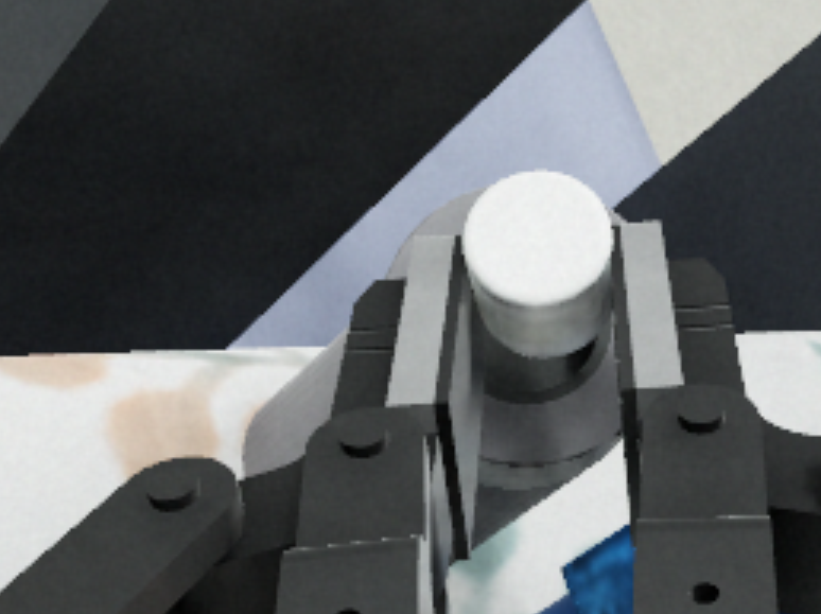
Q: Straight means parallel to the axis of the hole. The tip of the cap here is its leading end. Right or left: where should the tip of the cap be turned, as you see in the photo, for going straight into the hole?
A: left

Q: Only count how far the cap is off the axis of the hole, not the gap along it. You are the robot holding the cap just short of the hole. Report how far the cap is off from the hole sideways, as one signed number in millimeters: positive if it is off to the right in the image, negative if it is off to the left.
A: +1.7 mm

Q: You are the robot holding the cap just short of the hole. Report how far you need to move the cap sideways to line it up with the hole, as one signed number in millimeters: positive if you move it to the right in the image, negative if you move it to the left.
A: -1.7 mm

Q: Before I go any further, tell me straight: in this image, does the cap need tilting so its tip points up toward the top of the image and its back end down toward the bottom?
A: Yes

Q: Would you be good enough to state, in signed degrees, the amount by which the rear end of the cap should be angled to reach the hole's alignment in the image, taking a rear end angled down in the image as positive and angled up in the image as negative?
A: +7°
